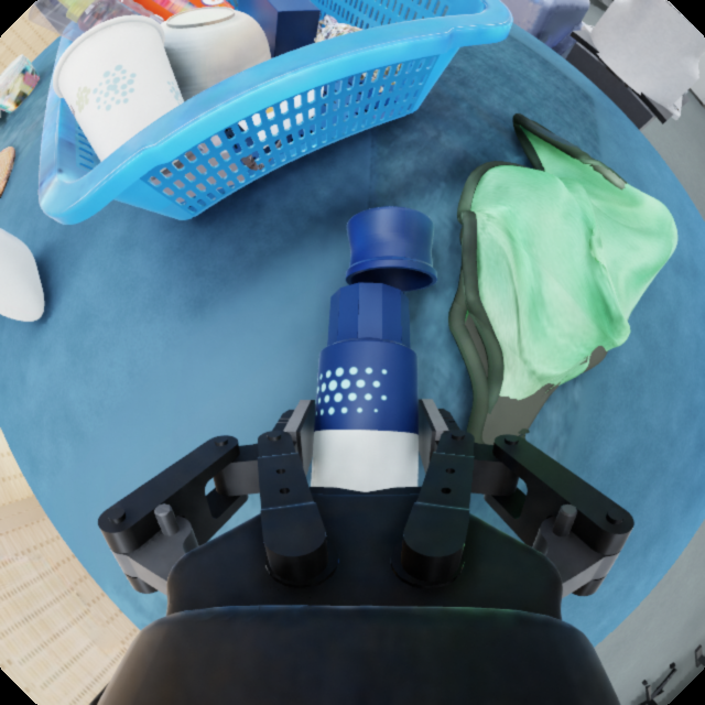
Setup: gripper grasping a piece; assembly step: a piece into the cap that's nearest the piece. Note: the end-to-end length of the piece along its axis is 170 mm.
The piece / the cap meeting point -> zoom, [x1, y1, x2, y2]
[210, 170, 560, 520]
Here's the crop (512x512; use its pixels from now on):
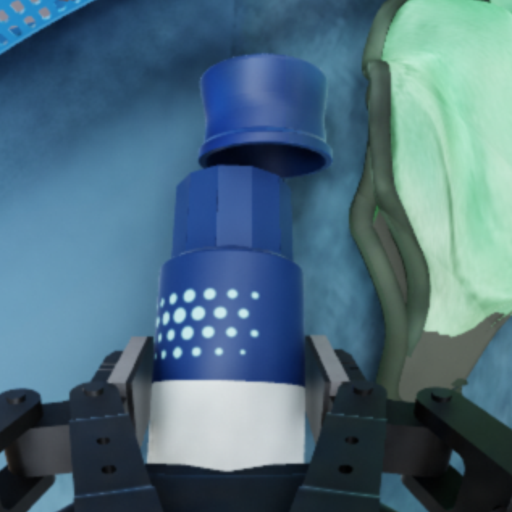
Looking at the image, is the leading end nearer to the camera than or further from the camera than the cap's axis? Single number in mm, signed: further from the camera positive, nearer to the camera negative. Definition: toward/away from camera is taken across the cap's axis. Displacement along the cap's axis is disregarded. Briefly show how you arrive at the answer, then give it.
Leading end at (233, 194), cap at (265, 163)
Gap along the axis ≈ 10.1 mm
Pushed straight in, it lands at (233, 167)
Its miss has a component of 4.1 px further from the camera
Scale that way ≈ 0.76 px/mm
Offset = 4.1 / 0.76 = 5.4 mm
Answer: +5.4
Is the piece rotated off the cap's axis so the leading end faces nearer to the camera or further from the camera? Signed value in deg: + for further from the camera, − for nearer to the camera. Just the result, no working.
+15
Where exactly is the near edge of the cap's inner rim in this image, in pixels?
(267, 143)
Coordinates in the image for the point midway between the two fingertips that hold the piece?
(228, 369)
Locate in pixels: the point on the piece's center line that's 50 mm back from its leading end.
(230, 330)
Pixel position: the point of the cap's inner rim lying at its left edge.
(204, 163)
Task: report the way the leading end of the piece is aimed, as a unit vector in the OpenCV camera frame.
[0.04, -0.94, 0.33]
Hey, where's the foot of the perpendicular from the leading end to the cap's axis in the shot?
(265, 190)
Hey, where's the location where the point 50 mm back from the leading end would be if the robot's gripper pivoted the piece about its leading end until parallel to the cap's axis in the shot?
(231, 332)
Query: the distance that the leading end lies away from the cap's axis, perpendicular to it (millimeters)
12.7 mm
